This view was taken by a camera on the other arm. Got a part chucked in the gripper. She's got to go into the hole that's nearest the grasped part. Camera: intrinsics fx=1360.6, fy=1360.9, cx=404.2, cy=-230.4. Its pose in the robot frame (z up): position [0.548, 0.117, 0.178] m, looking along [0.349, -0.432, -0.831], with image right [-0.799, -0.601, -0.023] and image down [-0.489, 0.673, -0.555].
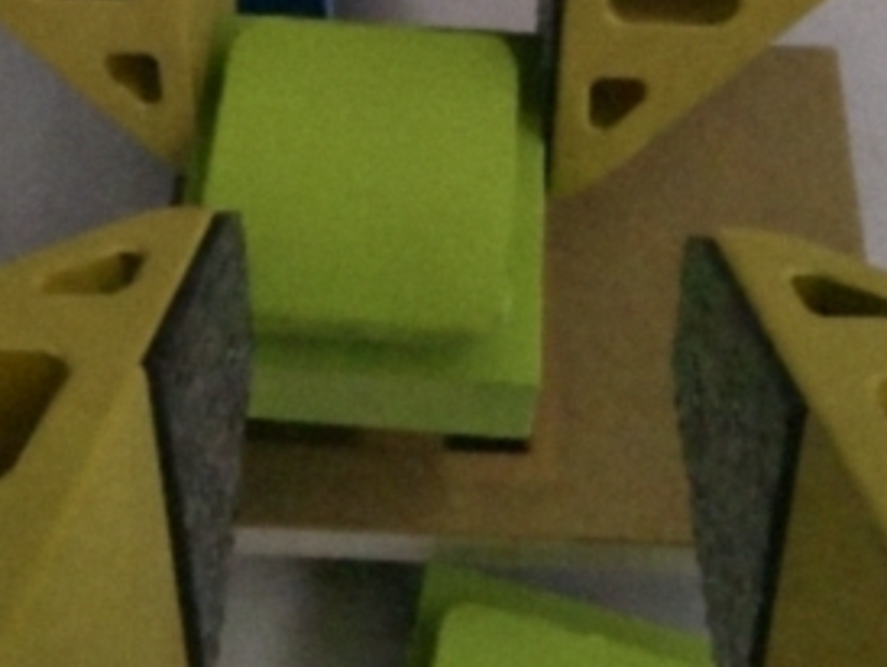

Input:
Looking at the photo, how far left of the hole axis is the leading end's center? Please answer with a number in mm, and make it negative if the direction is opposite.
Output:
0.1
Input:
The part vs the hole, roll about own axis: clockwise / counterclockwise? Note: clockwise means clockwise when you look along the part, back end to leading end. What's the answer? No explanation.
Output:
clockwise
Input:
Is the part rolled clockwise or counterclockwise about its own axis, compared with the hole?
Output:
clockwise
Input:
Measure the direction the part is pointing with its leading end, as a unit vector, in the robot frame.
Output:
[-0.04, 0.06, -1.00]
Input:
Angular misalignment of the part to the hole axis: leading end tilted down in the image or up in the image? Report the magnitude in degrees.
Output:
down, 4°
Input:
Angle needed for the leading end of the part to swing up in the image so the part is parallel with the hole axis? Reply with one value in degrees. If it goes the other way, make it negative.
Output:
4
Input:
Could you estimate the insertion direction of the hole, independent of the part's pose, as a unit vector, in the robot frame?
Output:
[0.00, 0.00, -1.00]
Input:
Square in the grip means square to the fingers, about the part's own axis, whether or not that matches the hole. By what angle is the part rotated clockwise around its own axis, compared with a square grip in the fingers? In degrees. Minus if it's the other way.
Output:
1
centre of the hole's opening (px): (378, 278)
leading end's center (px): (372, 254)
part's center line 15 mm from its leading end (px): (365, 199)
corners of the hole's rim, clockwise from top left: (243, 124), (529, 134), (532, 454), (208, 440)
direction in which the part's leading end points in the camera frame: [0.02, 0.61, 0.79]
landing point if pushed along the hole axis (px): (376, 278)
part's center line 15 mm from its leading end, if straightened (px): (365, 211)
